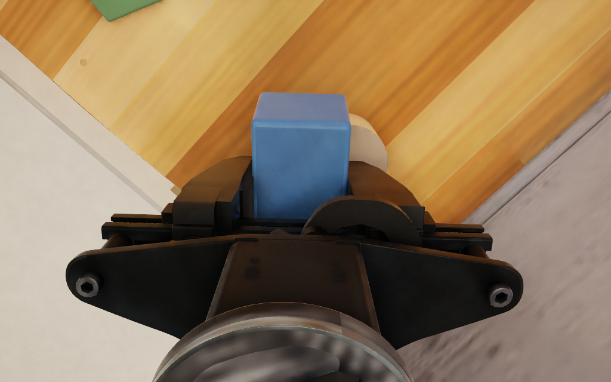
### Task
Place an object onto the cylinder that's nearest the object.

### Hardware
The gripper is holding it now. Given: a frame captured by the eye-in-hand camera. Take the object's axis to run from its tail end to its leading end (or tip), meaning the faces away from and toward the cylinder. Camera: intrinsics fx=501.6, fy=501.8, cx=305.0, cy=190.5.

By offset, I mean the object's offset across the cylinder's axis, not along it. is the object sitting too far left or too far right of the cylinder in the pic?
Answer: too far left
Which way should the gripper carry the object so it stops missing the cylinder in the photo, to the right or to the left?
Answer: It should carry it to the right.
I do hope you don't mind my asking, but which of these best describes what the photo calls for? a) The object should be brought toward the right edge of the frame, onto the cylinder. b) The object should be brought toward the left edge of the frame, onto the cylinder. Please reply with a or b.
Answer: a
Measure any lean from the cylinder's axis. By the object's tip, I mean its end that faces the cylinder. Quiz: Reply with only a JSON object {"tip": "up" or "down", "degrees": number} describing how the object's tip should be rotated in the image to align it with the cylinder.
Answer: {"tip": "down", "degrees": 10}
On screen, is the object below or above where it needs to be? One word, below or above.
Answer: below
